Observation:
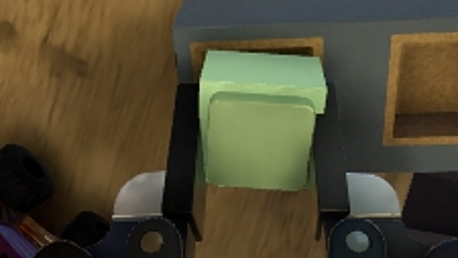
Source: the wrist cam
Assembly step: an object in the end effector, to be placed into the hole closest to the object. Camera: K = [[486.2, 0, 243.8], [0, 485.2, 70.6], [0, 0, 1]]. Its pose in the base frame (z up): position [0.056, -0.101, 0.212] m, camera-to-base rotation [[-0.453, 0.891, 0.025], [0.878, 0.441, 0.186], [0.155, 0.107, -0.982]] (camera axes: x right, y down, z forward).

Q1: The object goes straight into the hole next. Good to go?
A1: Not yet. Twist the object 6.5 degrees counterclockwise, as seen from its rear end. Then push it straight in.
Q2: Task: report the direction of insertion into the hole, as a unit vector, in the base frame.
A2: [-0.39, 0.00, -0.92]
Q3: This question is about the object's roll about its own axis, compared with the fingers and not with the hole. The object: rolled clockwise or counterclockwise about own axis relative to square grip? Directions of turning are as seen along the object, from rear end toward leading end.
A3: Clockwise
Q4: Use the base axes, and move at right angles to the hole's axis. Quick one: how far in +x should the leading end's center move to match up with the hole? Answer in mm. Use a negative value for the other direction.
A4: 0.3
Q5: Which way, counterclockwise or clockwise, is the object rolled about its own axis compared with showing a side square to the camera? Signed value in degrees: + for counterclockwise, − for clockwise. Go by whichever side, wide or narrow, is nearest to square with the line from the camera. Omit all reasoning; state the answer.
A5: -3.2
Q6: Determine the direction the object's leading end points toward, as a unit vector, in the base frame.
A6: [-0.39, 0.00, -0.92]
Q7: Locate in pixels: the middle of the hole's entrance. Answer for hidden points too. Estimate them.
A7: [258, 97]
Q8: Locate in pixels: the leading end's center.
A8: [259, 101]
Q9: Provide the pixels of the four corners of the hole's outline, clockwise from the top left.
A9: [200, 50], [313, 46], [312, 140], [210, 143]
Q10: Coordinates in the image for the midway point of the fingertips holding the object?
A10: [256, 98]
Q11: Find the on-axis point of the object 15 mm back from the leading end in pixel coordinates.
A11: [259, 129]
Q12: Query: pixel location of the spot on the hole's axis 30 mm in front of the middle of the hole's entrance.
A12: [257, 157]
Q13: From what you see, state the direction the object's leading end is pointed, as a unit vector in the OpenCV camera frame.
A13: [0.04, -0.44, 0.90]
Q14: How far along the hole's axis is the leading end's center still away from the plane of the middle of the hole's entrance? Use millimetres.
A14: 2.8 mm
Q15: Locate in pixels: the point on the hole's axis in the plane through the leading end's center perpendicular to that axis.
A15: [258, 102]
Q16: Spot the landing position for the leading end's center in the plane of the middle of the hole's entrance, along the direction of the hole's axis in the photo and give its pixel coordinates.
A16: [259, 96]
